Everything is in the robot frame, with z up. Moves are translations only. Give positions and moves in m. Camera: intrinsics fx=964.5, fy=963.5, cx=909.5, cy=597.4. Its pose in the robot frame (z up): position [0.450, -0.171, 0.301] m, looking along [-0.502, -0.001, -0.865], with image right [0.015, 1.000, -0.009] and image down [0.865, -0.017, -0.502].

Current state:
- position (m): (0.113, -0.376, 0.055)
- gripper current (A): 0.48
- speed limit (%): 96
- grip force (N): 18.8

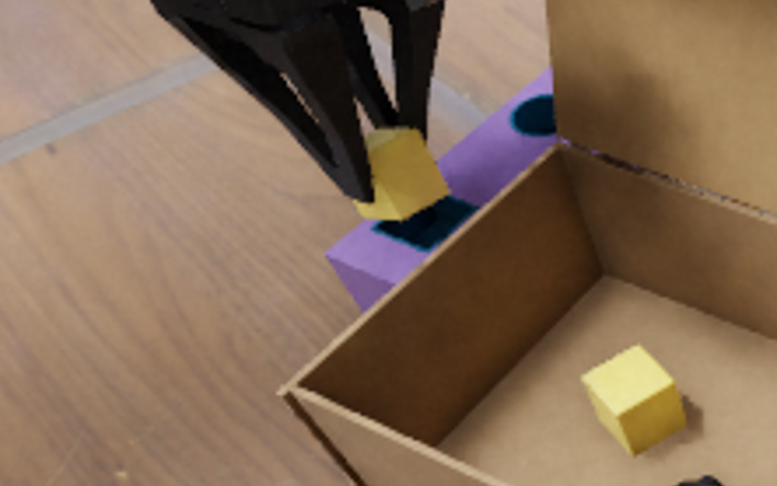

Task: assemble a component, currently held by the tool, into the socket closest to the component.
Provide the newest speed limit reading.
96%

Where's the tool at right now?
(0.113, -0.376, 0.055)

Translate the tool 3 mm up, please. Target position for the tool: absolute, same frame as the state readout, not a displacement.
(0.113, -0.376, 0.058)
